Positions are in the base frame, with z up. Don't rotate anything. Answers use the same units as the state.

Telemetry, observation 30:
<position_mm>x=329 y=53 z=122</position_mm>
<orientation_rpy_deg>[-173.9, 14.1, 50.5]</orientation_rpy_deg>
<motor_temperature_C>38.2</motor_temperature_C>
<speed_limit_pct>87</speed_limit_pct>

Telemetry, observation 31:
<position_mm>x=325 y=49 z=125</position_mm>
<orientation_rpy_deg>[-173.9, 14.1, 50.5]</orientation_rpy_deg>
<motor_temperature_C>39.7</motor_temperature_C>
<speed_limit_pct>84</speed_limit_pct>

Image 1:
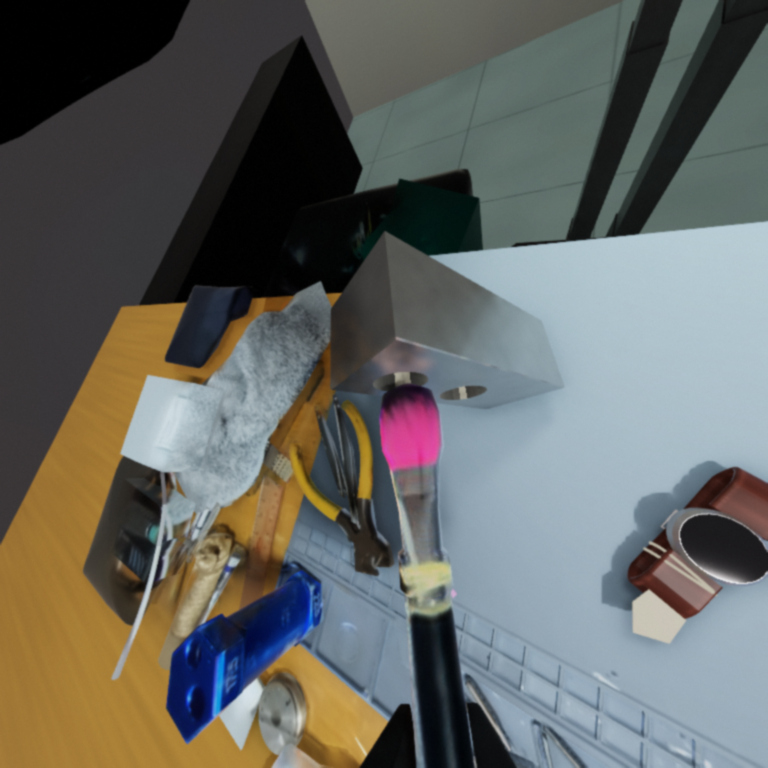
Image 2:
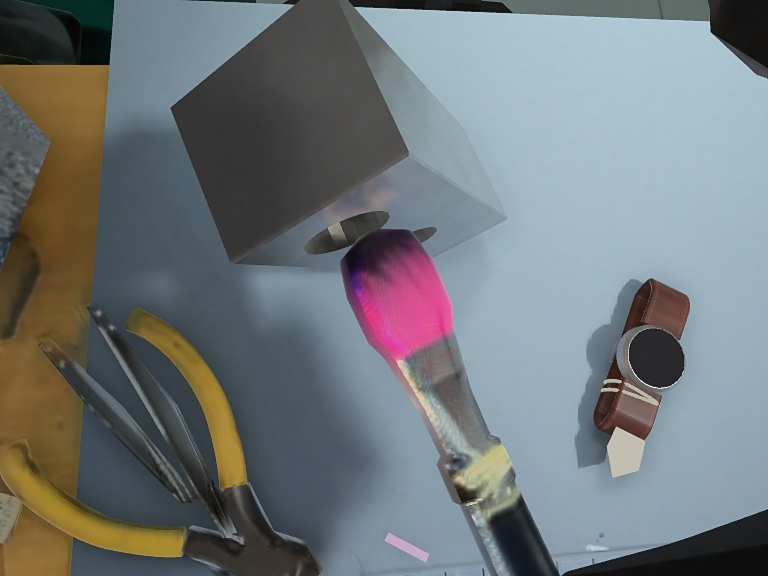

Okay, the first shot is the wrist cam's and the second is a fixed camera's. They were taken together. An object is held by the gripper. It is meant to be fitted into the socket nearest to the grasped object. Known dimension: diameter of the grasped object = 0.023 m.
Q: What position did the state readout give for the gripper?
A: x=325 y=49 z=125

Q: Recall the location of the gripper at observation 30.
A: x=329 y=53 z=122
